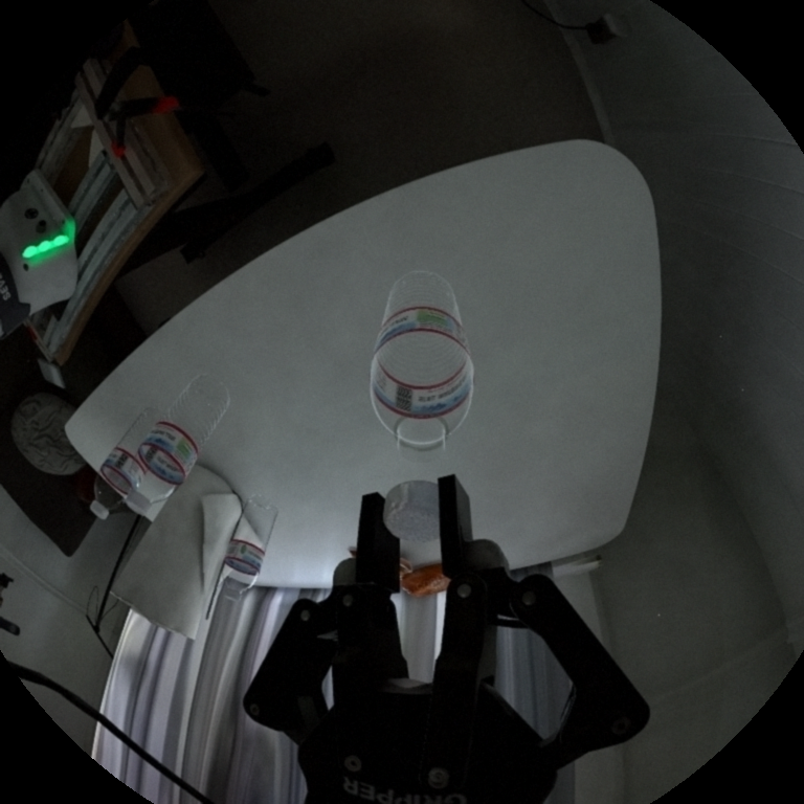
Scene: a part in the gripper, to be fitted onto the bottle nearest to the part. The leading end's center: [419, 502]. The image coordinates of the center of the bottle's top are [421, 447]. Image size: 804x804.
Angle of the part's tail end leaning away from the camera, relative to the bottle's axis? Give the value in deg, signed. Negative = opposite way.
-6
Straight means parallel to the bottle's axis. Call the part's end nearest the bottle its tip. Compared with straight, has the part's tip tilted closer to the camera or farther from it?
Farther from the camera.
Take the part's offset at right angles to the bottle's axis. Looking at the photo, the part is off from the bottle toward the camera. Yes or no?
No
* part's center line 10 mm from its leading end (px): [418, 521]
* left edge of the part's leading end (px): [385, 500]
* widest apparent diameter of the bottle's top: 48 px
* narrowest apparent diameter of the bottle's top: 33 px
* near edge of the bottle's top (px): [421, 430]
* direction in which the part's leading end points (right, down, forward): [0.09, -0.54, 0.84]
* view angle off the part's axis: 51°
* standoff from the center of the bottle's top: 29.6 mm
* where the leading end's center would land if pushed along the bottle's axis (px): [420, 451]
